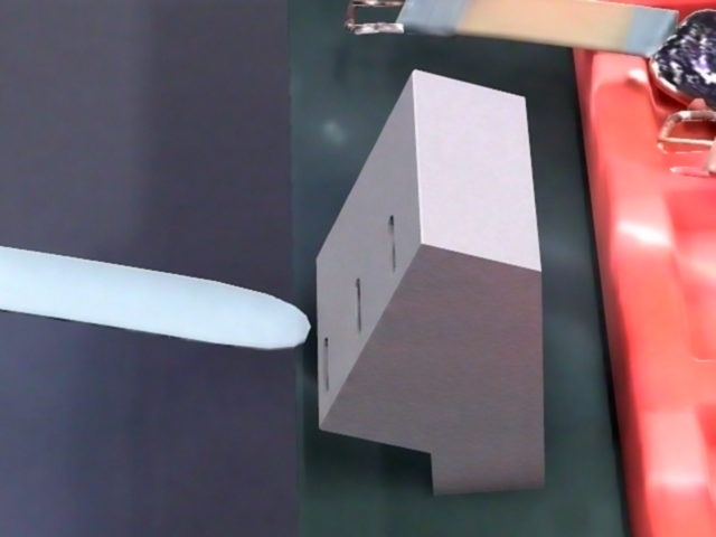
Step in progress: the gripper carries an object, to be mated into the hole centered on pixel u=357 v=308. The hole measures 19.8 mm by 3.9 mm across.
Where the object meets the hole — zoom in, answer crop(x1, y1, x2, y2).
crop(20, 127, 430, 537)
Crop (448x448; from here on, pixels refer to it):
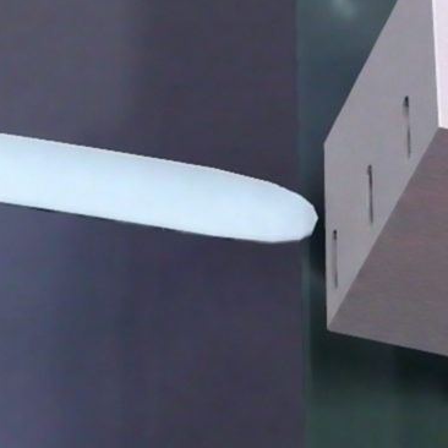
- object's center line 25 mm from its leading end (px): x=208, y=203
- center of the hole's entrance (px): x=369, y=198
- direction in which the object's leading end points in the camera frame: [0.96, 0.17, 0.22]

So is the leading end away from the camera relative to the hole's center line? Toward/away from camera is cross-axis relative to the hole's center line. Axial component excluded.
no

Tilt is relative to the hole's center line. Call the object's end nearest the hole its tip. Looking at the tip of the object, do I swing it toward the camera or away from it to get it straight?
Away

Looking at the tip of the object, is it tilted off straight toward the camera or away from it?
Toward
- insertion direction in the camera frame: [0.94, 0.22, 0.27]
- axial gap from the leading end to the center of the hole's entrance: 13 mm

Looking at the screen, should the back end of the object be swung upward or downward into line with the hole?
upward

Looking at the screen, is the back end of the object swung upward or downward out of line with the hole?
downward
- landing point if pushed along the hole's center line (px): x=370, y=233
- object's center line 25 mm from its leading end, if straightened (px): x=211, y=197

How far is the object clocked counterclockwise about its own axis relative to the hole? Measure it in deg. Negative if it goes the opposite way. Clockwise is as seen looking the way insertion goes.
1
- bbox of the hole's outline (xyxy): [366, 164, 373, 231]

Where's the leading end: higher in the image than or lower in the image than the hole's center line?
lower
